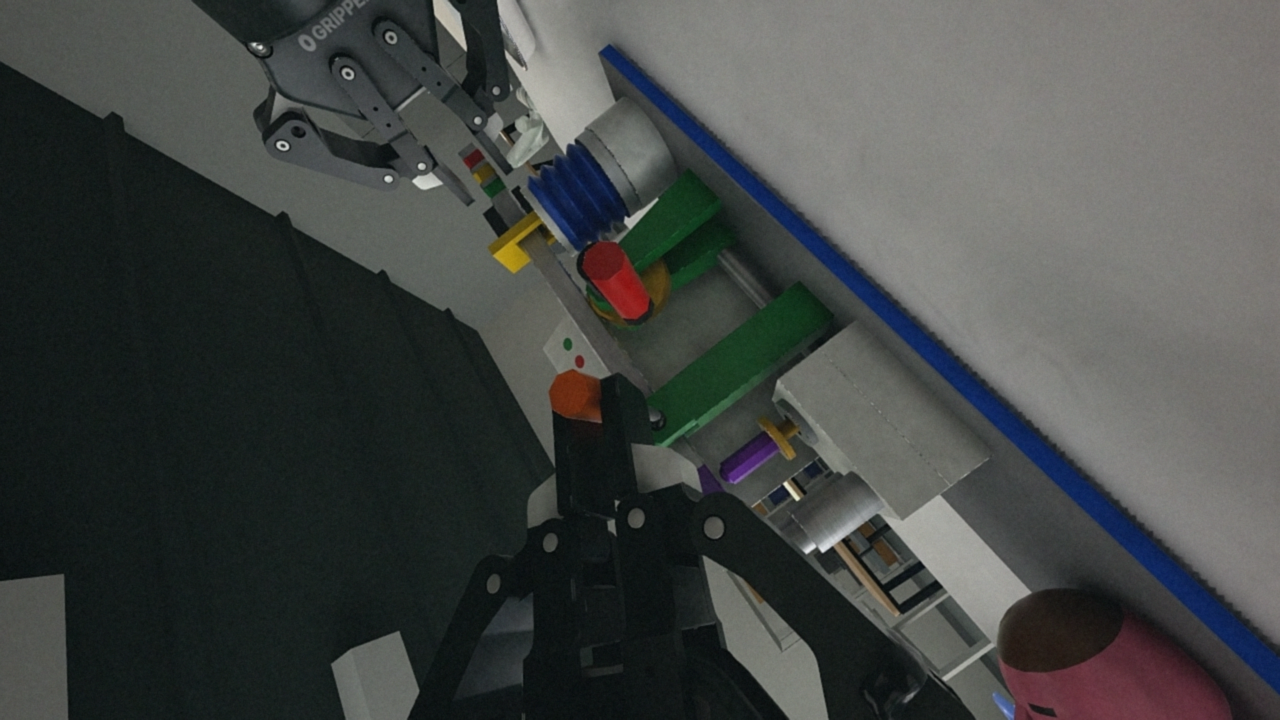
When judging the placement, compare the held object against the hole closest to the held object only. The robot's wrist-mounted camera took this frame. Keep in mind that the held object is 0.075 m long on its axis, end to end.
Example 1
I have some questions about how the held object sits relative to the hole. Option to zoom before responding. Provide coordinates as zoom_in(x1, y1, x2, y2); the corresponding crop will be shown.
zoom_in(610, 380, 710, 480)
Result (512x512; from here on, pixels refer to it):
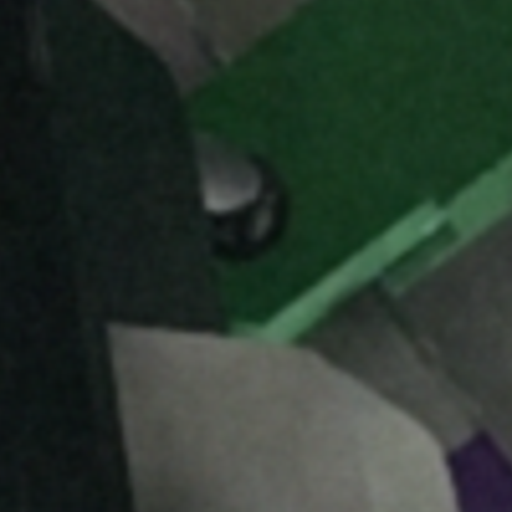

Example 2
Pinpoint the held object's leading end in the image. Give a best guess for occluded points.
[244, 181]

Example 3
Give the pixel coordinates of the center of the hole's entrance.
[235, 207]

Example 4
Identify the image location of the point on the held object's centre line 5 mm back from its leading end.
[224, 176]

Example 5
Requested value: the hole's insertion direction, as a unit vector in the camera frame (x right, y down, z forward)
[0.24, 0.25, 0.94]

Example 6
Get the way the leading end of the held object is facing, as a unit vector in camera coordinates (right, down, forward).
[0.38, 0.20, 0.90]

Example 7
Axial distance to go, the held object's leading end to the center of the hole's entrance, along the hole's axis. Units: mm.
Hard to tell when looking along the axis: about 5 to 27 mm. A look from the side would help.

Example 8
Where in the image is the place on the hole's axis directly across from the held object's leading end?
[195, 184]

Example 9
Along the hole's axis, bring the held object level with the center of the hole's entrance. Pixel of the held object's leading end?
[281, 204]

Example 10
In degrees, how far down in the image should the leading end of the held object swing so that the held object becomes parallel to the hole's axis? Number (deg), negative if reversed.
2

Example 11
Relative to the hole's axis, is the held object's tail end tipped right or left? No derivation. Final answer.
left

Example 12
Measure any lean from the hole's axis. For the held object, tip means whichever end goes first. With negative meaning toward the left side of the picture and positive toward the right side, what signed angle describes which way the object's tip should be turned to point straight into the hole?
-9°

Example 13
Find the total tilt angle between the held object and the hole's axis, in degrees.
9
